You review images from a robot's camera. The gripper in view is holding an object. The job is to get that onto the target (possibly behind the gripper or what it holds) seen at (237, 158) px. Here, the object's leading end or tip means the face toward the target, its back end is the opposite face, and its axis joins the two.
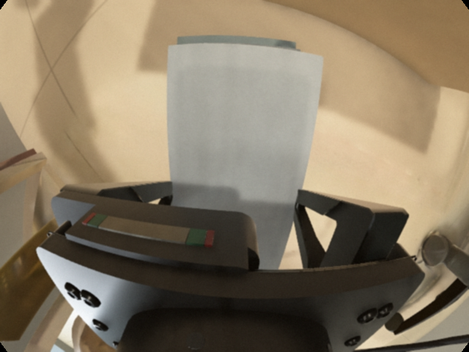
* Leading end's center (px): [235, 194]
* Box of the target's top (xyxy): [184, 43, 301, 246]
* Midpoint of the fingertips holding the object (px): [234, 196]
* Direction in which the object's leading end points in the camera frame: [0.05, -0.43, 0.90]

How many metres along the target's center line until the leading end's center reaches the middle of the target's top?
Hard to tell at this size: roughly 0.0190 to 0.0350 m. A closer look would settle it.
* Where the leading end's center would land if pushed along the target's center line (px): [236, 175]

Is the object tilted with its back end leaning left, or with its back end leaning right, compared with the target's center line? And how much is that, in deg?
1 degree left

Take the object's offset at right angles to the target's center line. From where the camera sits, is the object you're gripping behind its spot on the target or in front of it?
Behind

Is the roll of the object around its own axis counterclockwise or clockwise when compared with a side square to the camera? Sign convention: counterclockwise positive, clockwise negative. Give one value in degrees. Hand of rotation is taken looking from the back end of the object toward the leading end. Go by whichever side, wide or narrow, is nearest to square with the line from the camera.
1

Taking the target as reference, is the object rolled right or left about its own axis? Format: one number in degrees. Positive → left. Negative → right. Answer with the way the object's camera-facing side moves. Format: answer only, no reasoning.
-1

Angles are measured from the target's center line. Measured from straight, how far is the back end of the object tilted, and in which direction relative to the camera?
4°, away from the camera

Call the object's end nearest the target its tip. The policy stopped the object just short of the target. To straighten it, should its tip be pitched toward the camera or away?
Its tip should be pitched away from the camera.
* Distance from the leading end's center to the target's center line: 0.0142 m
